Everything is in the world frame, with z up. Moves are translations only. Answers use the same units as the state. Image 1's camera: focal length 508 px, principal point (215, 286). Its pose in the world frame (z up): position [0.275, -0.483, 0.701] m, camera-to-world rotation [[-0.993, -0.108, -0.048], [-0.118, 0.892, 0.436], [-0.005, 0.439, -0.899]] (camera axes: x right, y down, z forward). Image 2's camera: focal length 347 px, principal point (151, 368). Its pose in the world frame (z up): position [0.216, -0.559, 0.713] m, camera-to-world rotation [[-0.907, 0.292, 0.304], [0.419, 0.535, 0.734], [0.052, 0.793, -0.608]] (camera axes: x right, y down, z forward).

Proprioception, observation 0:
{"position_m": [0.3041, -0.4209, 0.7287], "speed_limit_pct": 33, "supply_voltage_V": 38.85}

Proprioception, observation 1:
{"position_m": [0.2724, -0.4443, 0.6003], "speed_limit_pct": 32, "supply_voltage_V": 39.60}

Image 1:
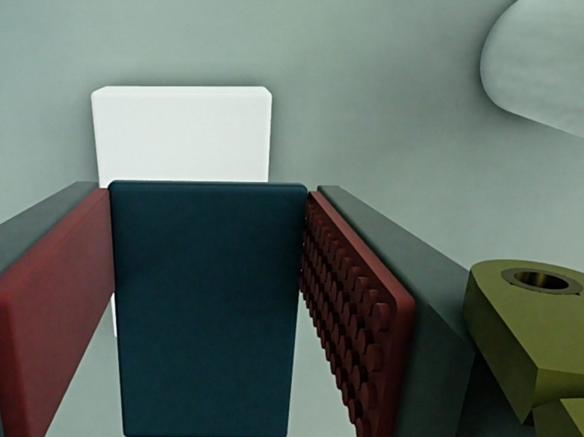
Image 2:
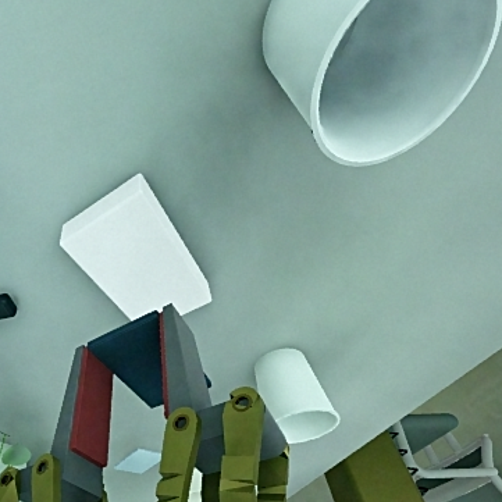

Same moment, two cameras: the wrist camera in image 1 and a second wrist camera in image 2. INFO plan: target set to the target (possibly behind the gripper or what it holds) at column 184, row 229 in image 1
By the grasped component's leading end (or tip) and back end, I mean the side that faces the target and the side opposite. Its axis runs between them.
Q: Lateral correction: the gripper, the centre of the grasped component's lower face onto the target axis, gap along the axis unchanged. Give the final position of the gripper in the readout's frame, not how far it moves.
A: [0.2817, -0.4301, 0.6003]
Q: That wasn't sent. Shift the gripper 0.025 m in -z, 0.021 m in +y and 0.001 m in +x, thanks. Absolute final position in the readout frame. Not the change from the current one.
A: [0.2734, -0.4233, 0.5753]
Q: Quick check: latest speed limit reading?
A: 32%
